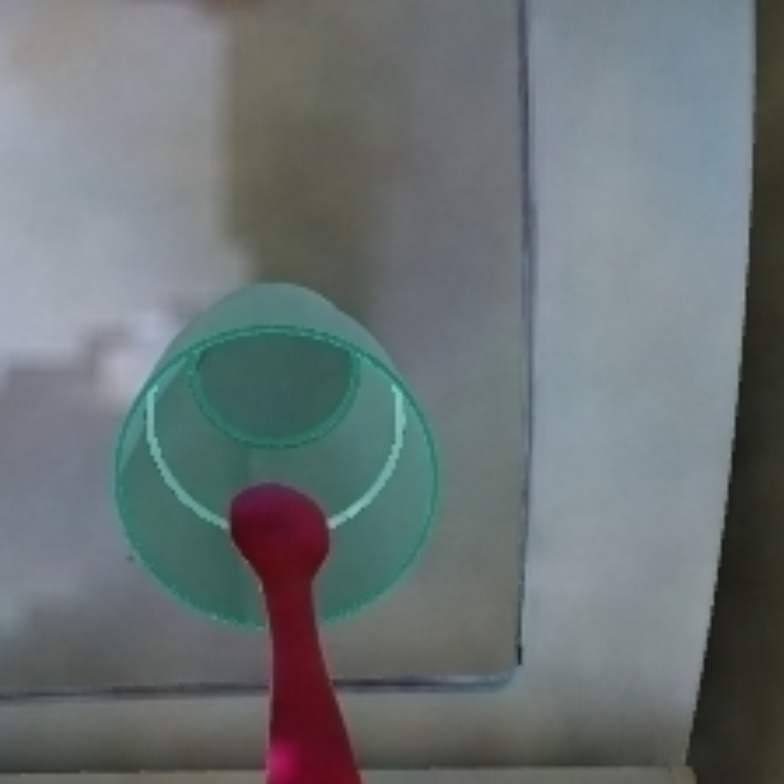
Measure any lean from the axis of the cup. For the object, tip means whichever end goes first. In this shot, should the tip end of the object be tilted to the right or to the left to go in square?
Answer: It should be tilted to the right.
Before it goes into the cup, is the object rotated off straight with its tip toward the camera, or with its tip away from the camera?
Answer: It's rotated with its tip toward the camera.
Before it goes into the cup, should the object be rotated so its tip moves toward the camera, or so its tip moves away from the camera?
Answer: It should be rotated so its tip moves away from the camera.
